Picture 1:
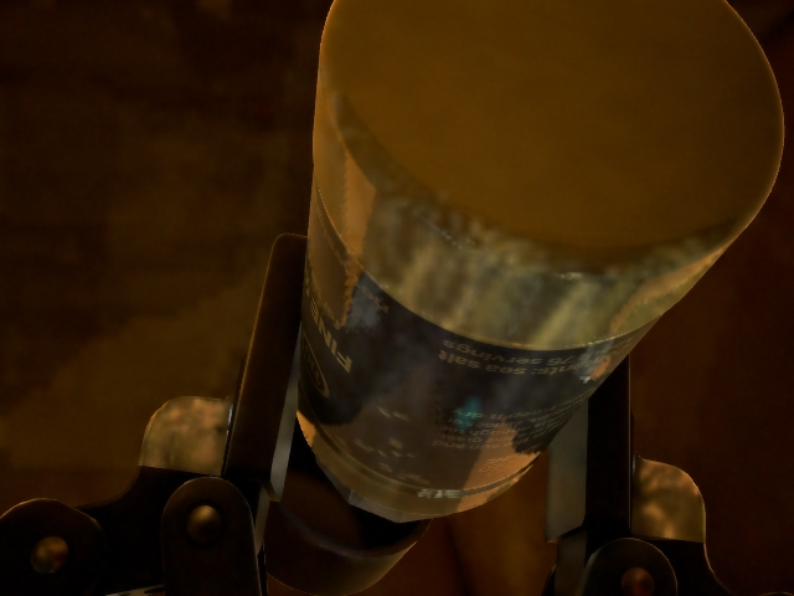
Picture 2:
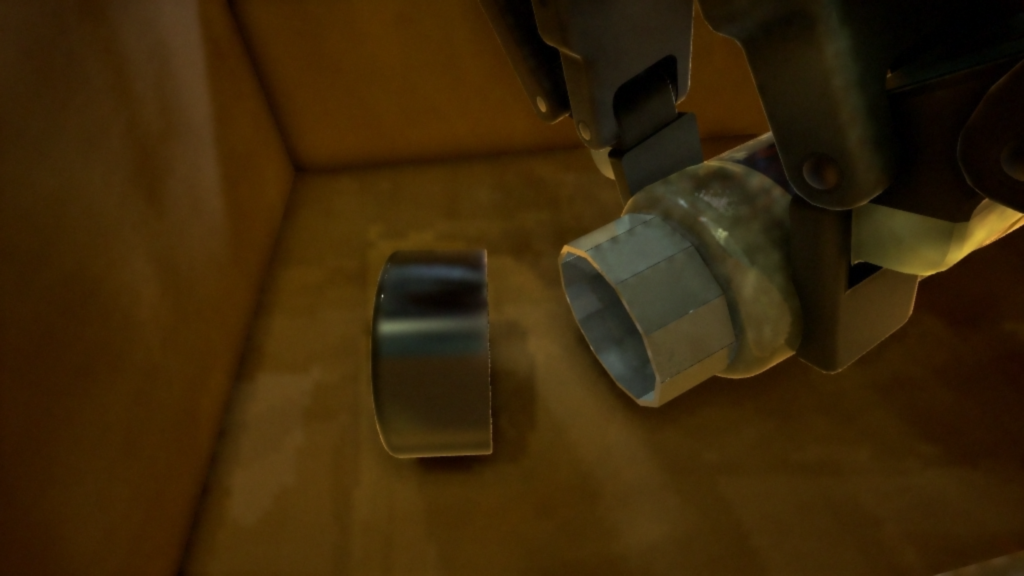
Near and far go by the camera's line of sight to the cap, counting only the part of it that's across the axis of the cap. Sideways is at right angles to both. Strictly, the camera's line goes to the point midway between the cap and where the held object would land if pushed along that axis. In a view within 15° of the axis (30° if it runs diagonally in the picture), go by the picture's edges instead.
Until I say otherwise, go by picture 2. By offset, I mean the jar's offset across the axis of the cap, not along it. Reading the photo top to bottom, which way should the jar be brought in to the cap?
Toward the bottom

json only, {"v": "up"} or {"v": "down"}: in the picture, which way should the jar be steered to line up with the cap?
{"v": "down"}

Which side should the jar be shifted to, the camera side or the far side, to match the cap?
The far side, 5 mm.

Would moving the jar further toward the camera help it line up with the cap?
No

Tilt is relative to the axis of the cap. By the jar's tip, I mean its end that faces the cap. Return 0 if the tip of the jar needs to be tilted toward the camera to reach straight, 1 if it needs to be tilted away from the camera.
1

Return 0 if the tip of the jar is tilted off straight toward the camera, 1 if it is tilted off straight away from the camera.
0

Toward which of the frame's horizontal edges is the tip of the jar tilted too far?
Toward the bottom edge

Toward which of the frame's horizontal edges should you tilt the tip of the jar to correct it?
Toward the top edge
